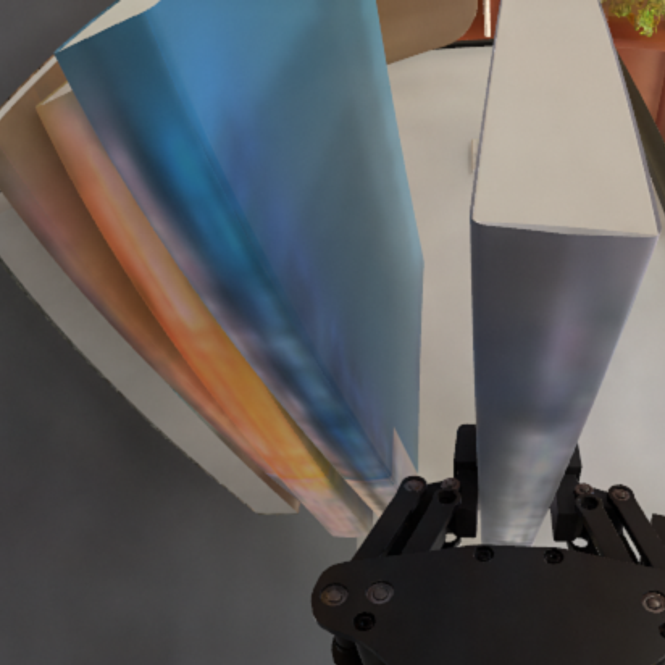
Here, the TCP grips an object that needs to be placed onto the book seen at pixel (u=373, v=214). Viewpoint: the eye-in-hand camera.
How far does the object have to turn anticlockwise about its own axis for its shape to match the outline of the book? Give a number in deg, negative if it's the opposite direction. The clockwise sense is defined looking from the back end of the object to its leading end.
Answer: -1
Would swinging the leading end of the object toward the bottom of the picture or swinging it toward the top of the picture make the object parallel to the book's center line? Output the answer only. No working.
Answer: down
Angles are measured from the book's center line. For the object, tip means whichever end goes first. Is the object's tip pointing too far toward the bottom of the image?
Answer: No
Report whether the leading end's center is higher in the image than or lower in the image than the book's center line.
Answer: lower
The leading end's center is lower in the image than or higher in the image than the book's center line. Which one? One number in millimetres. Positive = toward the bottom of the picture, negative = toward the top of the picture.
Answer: 30.2
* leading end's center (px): (492, 284)
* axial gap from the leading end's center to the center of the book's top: 43.2 mm
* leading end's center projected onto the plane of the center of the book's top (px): (379, 293)
